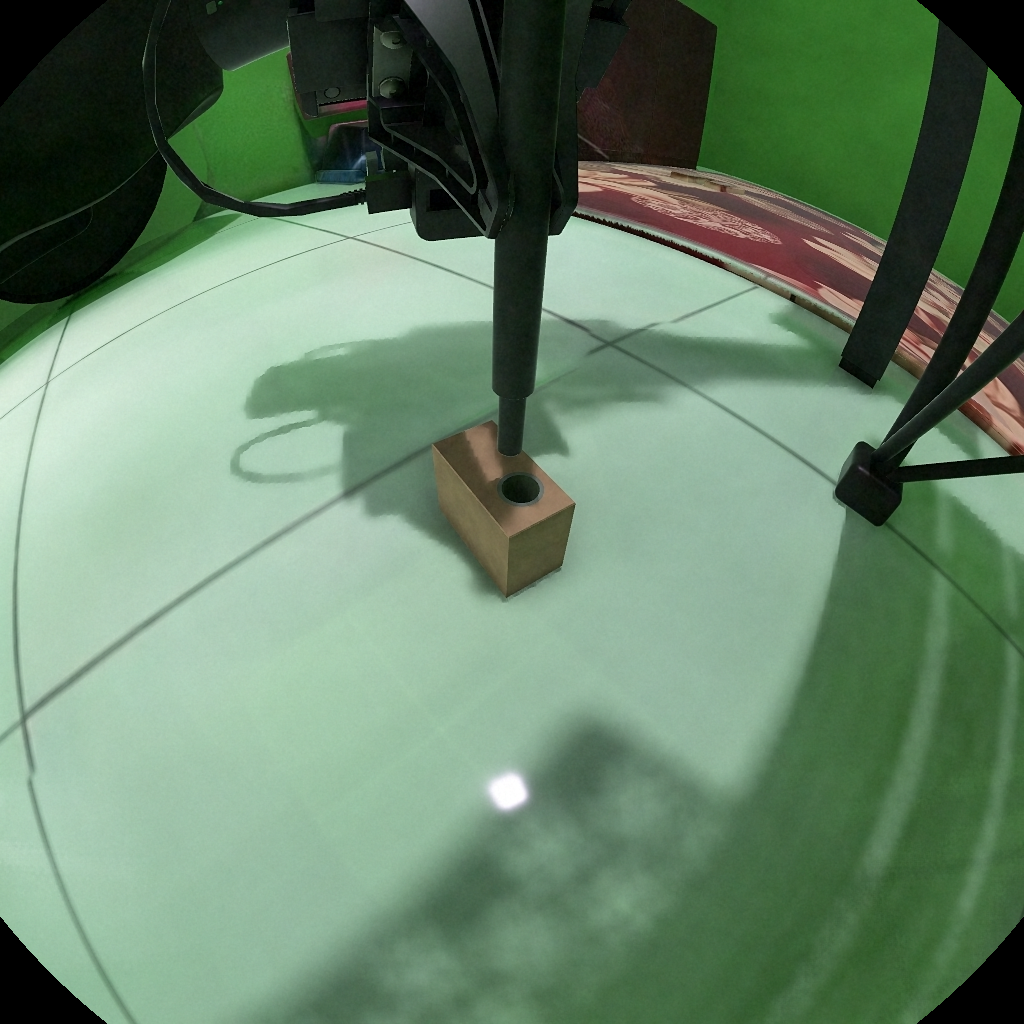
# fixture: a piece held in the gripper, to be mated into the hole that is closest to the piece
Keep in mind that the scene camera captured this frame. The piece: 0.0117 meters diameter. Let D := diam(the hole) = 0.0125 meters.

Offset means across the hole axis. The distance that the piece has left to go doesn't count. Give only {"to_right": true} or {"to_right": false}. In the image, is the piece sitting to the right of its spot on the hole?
{"to_right": false}

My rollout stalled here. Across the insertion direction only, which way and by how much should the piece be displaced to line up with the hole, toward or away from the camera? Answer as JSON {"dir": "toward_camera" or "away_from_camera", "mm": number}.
{"dir": "toward_camera", "mm": 1.6}
